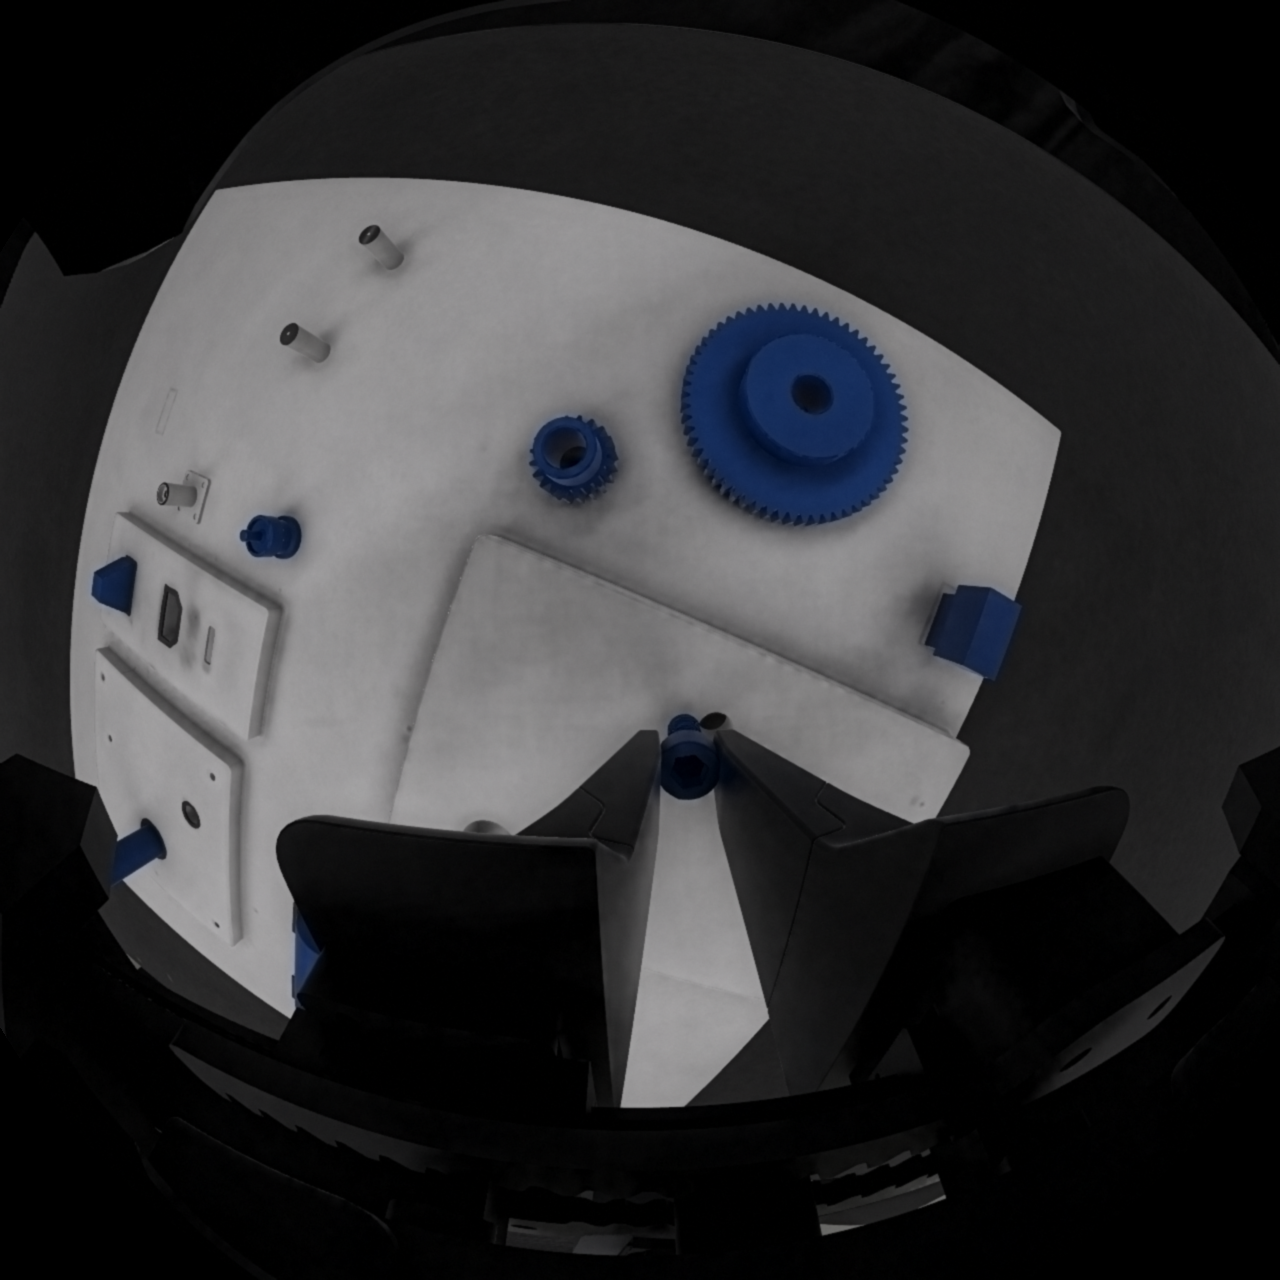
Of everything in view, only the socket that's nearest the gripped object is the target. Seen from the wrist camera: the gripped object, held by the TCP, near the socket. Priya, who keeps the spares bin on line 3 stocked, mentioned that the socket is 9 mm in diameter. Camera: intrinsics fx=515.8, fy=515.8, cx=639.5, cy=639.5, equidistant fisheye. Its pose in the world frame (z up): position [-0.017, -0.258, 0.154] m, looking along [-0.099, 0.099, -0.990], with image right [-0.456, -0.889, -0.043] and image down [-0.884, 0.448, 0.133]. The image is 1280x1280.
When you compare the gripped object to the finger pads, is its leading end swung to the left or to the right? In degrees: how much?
right, 3°

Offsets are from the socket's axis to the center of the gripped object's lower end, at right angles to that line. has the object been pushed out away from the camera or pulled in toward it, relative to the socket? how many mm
pulled in toward the camera, 3 mm

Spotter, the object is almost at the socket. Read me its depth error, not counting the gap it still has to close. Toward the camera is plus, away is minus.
+3 mm

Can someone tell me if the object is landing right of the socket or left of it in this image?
It's landing left of it.

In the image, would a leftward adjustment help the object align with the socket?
No

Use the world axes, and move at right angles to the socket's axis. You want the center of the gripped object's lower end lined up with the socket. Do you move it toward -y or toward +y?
-y

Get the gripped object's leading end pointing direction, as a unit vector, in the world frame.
[0.00, 0.00, -1.00]

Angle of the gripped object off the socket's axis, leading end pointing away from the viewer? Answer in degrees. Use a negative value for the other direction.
0

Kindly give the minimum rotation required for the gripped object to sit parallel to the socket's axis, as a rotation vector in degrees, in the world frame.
[0, 0, 0]

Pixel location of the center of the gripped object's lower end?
[683, 729]

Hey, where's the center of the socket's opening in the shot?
[715, 729]

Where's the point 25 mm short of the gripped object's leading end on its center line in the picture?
[688, 766]

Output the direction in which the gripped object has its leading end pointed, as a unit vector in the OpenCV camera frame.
[0.04, -0.13, 0.99]

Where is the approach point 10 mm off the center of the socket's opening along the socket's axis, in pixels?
[719, 742]

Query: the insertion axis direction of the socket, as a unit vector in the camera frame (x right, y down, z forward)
[0.04, -0.13, 0.99]

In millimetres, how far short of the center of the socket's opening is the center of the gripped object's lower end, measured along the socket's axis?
3 mm

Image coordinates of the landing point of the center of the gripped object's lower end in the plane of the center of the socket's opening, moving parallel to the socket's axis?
[683, 725]

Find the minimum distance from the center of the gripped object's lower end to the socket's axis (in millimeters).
8 mm
